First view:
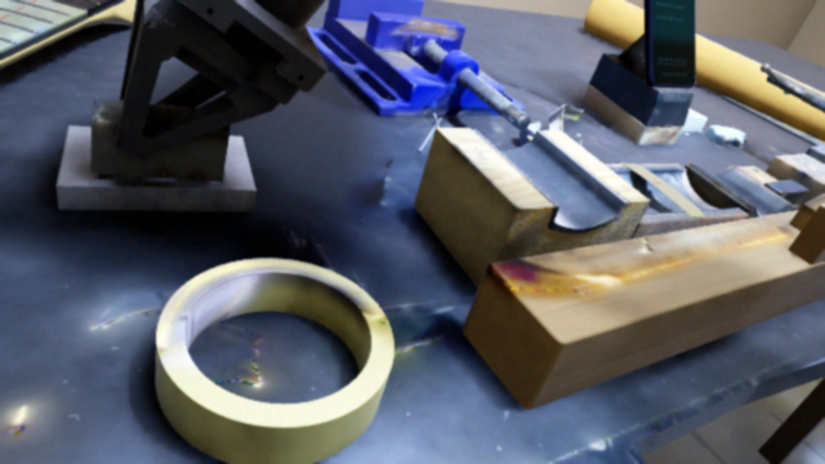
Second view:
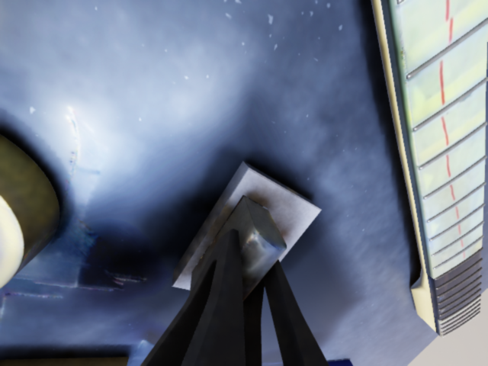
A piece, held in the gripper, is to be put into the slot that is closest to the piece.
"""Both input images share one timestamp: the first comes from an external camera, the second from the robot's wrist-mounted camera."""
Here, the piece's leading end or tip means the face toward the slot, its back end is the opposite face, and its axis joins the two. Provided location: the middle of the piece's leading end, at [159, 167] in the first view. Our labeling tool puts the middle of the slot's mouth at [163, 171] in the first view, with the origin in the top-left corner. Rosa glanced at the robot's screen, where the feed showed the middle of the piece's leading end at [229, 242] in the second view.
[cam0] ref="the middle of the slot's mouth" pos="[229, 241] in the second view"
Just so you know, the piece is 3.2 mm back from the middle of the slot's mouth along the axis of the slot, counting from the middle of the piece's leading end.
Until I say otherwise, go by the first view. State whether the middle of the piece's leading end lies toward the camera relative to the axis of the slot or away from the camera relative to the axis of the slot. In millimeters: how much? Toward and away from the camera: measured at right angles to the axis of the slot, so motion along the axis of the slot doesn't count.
toward, 2 mm
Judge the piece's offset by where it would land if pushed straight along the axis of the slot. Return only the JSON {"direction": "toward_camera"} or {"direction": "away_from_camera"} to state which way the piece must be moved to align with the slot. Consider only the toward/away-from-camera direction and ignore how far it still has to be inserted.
{"direction": "away_from_camera"}
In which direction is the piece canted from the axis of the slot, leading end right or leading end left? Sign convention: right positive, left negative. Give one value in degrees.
-3
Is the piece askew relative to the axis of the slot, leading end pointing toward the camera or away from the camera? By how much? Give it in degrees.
away, 3°
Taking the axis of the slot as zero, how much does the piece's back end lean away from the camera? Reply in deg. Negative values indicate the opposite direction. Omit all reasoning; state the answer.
-3
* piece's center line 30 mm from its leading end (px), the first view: [164, 117]
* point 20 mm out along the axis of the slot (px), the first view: [163, 138]
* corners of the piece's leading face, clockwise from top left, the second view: [243, 196], [270, 210], [218, 279], [191, 271]
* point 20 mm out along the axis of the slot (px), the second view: [235, 265]
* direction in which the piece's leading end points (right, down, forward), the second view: [-0.17, -0.41, 0.90]
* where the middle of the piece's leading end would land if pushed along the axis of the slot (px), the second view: [228, 238]
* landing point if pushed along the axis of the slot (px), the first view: [159, 172]
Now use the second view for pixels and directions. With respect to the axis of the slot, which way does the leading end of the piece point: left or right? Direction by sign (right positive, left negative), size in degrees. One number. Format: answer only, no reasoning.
+4
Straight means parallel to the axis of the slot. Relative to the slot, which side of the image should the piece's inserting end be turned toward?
Left
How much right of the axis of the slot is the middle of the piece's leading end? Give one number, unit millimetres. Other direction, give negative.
0
